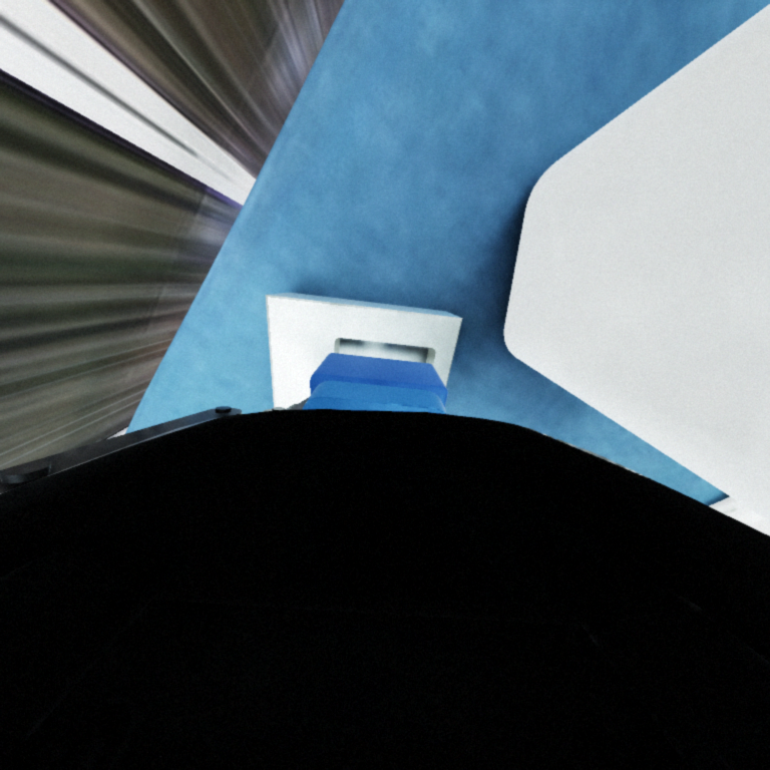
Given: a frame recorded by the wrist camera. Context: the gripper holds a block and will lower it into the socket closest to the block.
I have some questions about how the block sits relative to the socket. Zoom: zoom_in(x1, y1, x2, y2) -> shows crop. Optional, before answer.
zoom_in(300, 270, 520, 490)
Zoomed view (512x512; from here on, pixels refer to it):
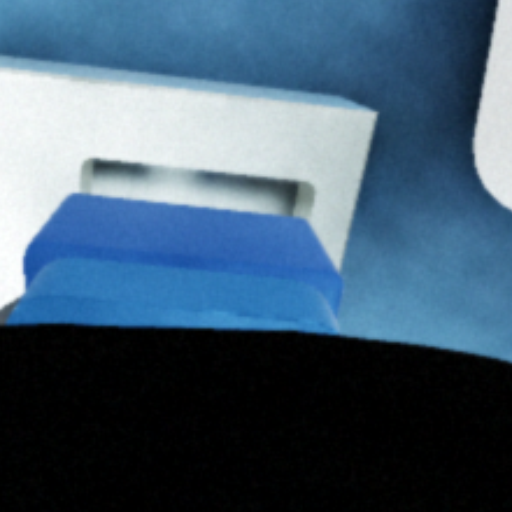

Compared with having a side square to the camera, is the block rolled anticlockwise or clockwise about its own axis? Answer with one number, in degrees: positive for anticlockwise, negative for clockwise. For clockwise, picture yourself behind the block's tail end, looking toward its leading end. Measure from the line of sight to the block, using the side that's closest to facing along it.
-2

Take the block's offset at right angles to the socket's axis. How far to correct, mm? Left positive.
-3 mm

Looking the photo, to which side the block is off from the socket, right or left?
Left

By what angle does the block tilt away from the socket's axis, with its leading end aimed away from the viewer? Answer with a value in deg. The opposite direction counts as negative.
0

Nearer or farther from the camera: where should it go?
nearer
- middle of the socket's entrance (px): (188, 278)
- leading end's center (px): (177, 315)
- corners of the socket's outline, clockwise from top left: (80, 156), (318, 182), (277, 379), (73, 361)
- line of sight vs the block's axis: 28°
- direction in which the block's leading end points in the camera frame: [0.00, -0.39, 0.92]
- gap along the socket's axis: 15 mm
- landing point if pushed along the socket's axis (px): (178, 292)
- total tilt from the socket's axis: 1°
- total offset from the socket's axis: 6 mm
